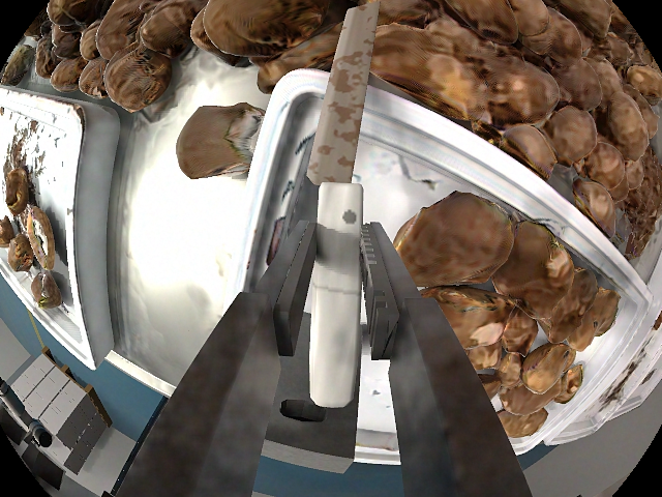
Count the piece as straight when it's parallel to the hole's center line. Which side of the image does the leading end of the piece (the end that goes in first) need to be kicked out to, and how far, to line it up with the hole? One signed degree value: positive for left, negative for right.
11°
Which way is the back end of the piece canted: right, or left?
It's canted left.
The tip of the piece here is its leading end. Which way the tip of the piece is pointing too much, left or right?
It points too much to the right.
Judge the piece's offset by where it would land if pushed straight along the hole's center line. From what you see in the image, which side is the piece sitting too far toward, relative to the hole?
The right
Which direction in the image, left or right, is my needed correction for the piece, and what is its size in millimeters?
Left, 12 mm
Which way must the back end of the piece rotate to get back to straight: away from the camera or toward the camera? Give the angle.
Toward the camera, 14°
